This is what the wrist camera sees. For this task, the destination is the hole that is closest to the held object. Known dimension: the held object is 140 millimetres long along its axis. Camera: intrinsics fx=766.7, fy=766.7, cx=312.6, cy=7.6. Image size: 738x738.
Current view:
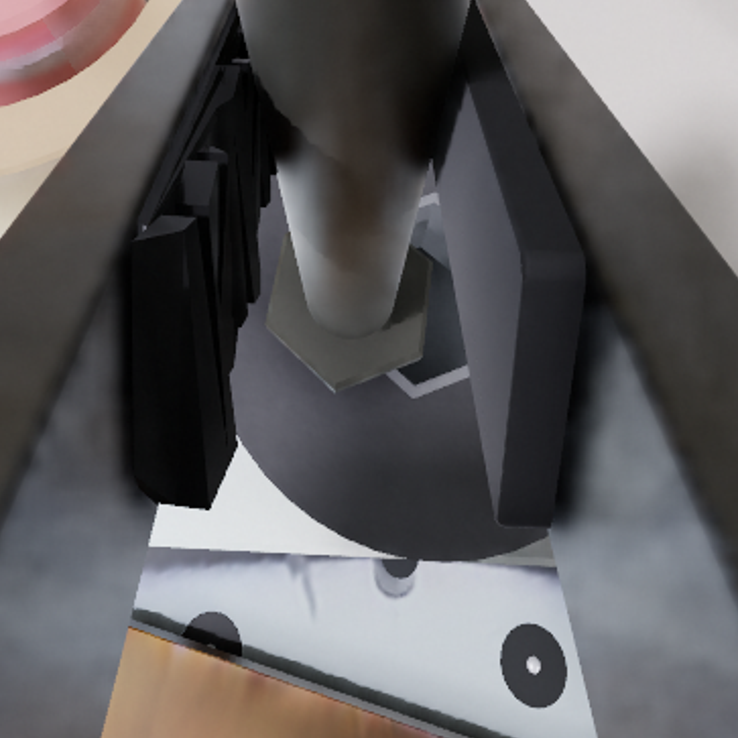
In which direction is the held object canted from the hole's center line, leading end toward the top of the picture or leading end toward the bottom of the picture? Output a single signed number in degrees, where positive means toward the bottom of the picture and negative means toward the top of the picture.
-1
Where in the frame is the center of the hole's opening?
(425, 288)
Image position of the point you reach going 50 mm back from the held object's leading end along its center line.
(355, 225)
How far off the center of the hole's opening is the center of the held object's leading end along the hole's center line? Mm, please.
Hard to tell from nearly end-on: probably 0 to 15 mm. A look from the side would settle it.
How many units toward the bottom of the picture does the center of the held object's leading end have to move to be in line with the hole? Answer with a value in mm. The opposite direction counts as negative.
-2
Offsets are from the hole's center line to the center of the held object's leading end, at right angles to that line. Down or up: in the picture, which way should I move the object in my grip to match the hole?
up
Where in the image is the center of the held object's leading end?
(350, 299)
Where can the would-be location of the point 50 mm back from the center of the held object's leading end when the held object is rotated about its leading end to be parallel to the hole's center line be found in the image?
(353, 220)
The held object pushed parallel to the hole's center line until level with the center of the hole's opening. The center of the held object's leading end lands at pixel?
(350, 300)
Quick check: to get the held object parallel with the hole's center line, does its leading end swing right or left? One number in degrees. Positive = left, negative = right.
0
